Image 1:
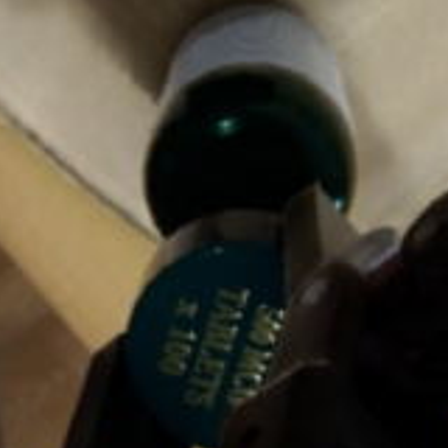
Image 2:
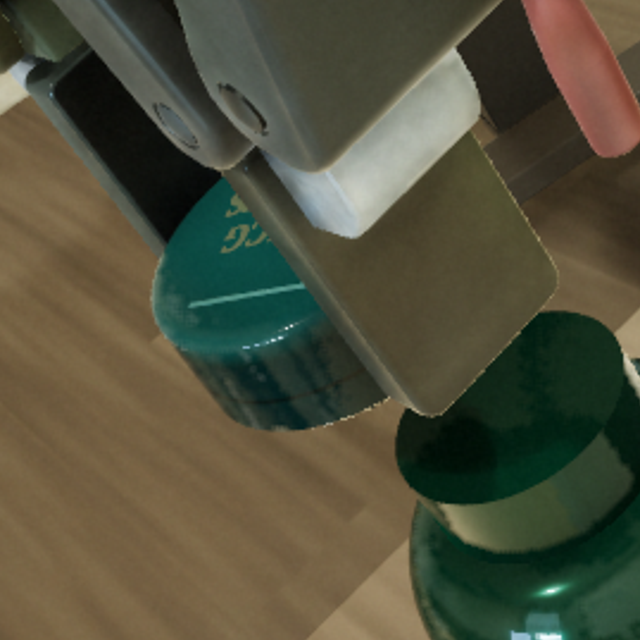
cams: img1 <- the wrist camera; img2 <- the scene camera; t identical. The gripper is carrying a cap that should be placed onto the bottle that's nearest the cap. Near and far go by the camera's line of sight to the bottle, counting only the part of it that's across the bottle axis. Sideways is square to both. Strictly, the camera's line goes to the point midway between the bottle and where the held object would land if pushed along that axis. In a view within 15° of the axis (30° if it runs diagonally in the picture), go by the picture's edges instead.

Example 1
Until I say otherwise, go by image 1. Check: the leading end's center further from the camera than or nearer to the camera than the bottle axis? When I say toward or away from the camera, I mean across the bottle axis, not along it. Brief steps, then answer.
Image 1: leading end at (244, 311), bottle at (249, 219)
Image 2: leading end at (359, 302), bottle at (507, 404)
Let g be the gap along the axis, d the offset away from image 1's camera, and s the offset to the right in image 1
s ≈ -0.3 mm
In image 1 it looks 16.2 mm out along the axis: 0.4 g + 0.92 d = 16.2
In image 2 it looks 18.9 mm out along the axis: 0.78 g + 0.22 d - 0.58 s = 18.9
Solving: g = 21.7 mm, d = 8.2 mm
Final answer: Further
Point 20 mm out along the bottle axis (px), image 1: (248, 264)
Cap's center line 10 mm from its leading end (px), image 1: (242, 340)
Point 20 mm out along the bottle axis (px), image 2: (430, 288)
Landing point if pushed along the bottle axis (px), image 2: (445, 425)
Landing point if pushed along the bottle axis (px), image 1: (246, 257)
